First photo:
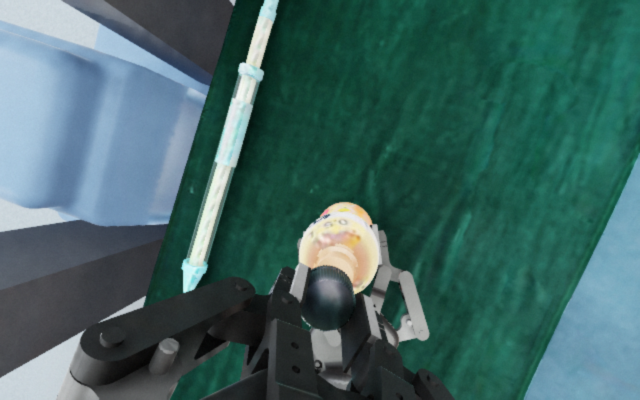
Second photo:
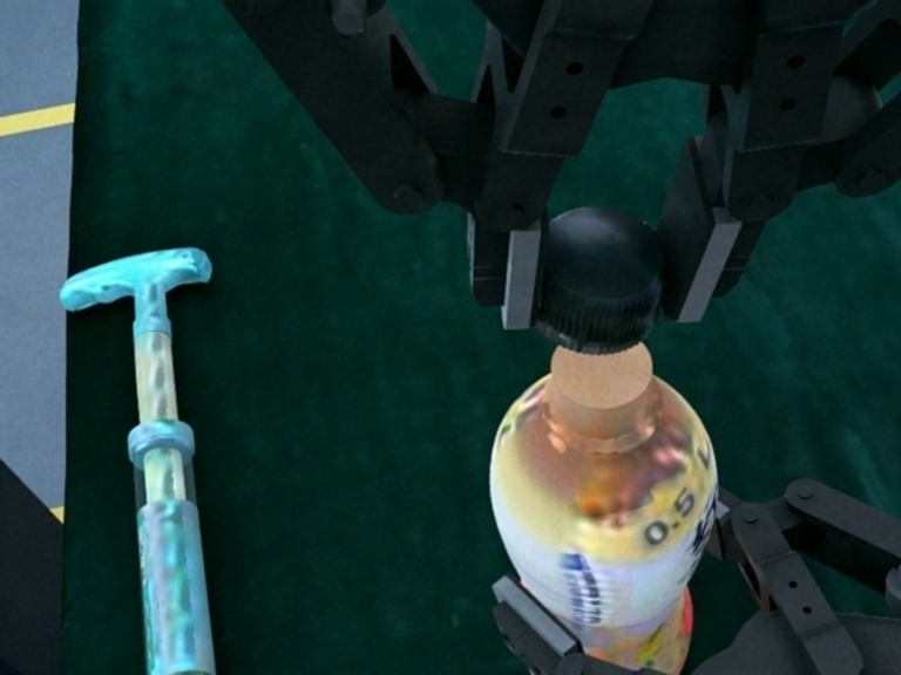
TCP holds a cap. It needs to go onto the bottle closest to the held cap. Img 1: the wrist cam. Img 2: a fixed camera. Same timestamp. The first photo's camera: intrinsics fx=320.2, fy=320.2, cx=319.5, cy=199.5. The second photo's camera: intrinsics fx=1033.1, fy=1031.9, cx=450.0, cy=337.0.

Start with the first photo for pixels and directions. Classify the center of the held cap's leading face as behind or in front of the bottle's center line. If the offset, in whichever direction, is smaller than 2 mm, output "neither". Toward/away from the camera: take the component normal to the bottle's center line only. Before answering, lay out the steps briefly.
The first photo: leading end at (325, 291), bottle at (333, 276)
The second photo: leading end at (592, 302), bottle at (601, 366)
Let g be the gap along the axis, d the offset away from the first photo's camera, and s the offset to the right in the first photo
s ≈ -2.2 mm
In the first photo it looks 9.0 mm out along the axis: 0.31 g + 0.95 d + 0.02 s = 9.0
In the second photo it looks 14.3 mm out along the axis: 0.56 g - 0.77 d + 0.31 s = 14.3
Solving: g = 27.5 mm, d = 0.5 mm
Answer: neither
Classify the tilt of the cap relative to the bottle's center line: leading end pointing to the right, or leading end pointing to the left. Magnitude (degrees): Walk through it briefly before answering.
Leading end at (325, 291)
10 mm back along its center line: (326, 299)
If it were straight, that would be at (323, 298)
The difference has a component of 2.7 px to the right
At about 1.95 px/mm, that's 2.7 / 1.95 = 1.4 mm
Its tail end leans asin(1.4 / 10) = 8° that way, so its leading end points to the left
Answer: 8 degrees left
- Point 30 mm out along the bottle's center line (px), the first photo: (329, 293)
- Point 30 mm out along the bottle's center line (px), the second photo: (600, 290)
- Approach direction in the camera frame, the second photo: [0.12, 0.58, 0.80]
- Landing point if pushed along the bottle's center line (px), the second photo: (593, 370)
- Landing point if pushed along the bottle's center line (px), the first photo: (330, 276)
